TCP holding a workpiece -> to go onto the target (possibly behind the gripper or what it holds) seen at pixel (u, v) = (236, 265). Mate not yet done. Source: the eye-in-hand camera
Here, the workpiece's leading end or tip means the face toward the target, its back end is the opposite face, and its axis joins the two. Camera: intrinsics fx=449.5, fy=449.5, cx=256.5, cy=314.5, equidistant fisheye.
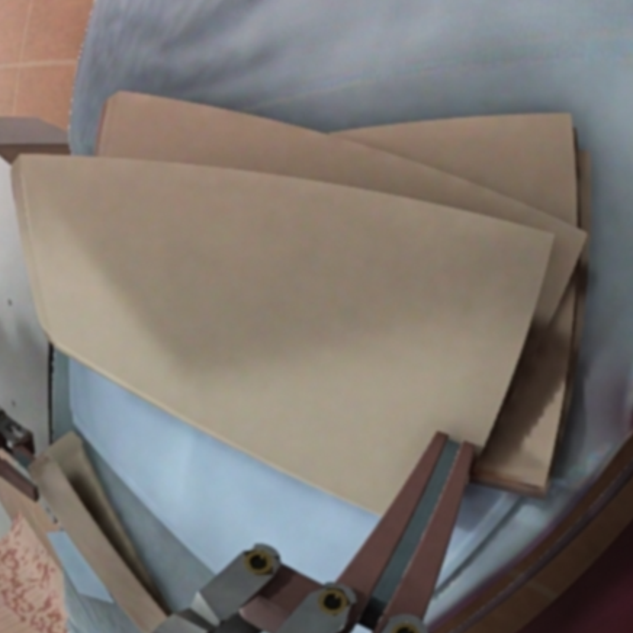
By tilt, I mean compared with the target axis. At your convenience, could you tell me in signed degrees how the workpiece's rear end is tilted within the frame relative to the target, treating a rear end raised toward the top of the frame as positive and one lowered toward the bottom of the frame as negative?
-13°
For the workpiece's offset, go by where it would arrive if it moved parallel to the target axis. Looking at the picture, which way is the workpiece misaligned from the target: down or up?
Down
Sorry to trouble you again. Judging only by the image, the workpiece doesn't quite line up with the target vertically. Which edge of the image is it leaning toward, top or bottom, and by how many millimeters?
Bottom, 14 mm
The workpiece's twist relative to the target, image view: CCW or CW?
CCW
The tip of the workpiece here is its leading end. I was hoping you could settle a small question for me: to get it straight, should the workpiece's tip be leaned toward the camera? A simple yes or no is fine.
Yes
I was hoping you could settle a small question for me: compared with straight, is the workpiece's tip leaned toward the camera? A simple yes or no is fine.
No
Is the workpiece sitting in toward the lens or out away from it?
out
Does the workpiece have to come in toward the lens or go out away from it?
in
